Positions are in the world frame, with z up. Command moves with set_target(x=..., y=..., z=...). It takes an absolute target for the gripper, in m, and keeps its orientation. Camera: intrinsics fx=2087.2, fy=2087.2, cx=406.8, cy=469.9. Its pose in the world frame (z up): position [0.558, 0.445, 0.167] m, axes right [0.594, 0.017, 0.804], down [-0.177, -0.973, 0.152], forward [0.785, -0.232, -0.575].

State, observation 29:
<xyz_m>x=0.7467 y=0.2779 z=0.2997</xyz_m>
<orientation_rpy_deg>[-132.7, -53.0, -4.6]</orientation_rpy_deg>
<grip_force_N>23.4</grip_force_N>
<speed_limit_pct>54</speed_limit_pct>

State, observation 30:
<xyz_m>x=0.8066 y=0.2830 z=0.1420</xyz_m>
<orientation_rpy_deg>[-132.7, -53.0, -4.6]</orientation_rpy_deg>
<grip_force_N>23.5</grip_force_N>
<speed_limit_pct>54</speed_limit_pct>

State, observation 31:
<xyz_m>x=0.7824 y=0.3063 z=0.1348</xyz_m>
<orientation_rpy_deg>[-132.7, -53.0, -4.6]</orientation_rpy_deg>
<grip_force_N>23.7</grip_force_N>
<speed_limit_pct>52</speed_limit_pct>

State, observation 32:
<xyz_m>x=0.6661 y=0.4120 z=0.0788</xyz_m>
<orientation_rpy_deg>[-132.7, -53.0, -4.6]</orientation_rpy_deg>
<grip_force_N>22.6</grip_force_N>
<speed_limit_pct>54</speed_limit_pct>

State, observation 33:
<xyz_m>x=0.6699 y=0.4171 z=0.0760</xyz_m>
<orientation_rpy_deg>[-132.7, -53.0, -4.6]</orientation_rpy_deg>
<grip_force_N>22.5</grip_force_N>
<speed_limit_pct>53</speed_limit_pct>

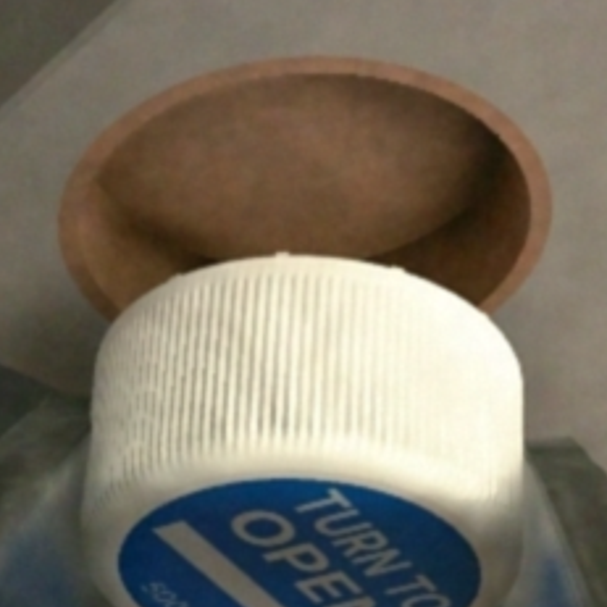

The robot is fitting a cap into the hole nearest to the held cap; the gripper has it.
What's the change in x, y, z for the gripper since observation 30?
x=-0.1367 y=0.1341 z=-0.0660
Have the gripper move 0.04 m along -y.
set_target(x=0.6699, y=0.3771, z=0.0760)
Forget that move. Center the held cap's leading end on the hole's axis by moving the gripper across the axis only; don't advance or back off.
set_target(x=0.6650, y=0.4239, z=0.0802)
